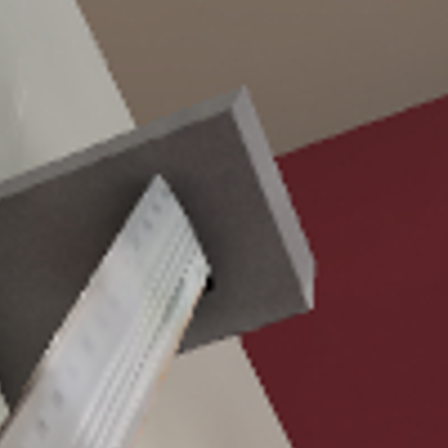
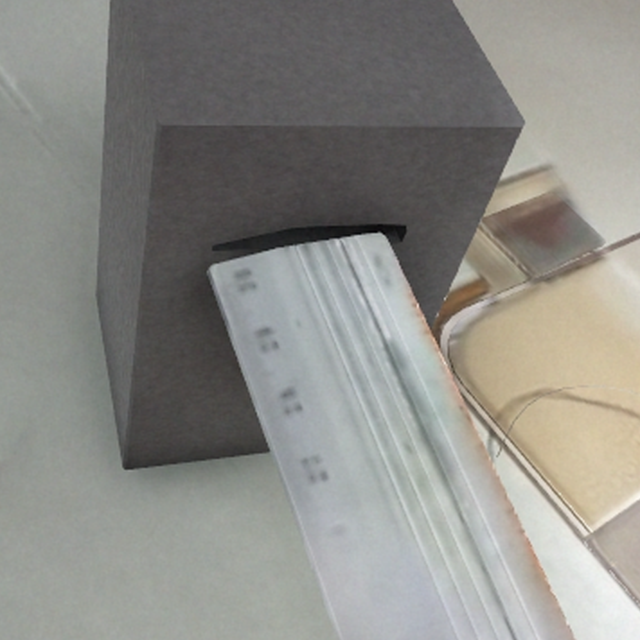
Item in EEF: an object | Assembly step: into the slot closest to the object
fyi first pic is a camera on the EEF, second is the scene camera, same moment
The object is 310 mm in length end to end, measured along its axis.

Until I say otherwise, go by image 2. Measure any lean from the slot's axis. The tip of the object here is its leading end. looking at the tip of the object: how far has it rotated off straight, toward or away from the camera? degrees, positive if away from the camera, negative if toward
-9.9°
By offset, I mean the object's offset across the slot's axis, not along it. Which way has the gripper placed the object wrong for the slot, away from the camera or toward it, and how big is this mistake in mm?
Toward the camera, 2.8 mm.
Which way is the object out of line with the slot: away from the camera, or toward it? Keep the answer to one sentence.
It is out of line toward the camera.
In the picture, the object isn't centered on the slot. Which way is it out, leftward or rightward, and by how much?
Leftward, 2.6 mm
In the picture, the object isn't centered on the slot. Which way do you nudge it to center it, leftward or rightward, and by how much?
Rightward, 2.6 mm
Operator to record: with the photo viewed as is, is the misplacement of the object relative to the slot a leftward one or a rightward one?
Leftward
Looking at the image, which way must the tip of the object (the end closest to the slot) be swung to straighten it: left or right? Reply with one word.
right
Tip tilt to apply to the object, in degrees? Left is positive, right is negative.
-3.1°
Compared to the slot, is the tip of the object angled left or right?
Left.
